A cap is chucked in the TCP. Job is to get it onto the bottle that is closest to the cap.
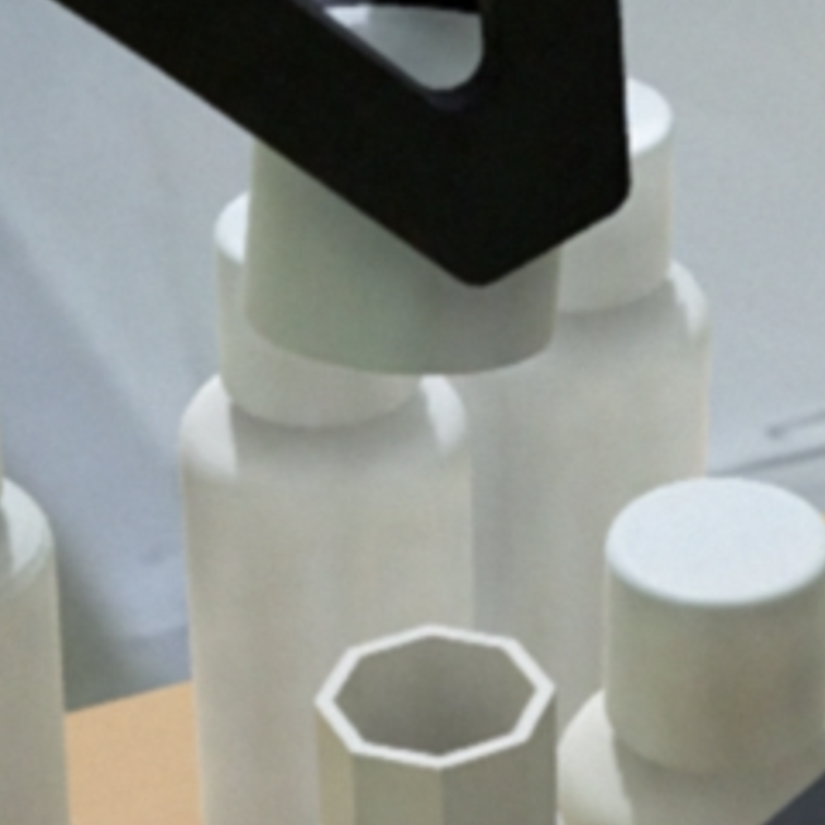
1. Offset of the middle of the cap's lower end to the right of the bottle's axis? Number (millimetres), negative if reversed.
-2.0
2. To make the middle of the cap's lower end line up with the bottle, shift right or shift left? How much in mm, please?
2.0 mm right
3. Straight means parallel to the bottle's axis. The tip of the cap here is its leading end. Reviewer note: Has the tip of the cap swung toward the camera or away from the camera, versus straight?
The tip has swung 11.7° toward the camera.
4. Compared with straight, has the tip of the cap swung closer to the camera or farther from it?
closer
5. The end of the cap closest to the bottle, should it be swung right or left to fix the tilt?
It should be swung right.
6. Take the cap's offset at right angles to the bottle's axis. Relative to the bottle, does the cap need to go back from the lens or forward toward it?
Forward toward the lens, 3.6 mm.
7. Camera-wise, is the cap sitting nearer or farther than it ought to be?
farther
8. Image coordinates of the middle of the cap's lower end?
[398, 321]
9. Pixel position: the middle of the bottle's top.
[435, 694]
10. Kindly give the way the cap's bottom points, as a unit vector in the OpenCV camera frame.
[-0.11, 0.93, 0.34]
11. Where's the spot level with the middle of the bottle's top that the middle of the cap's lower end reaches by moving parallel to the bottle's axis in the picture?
[410, 669]
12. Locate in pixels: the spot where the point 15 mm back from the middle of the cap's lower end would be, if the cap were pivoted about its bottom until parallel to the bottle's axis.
[392, 157]
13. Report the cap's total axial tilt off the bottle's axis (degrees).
13.2
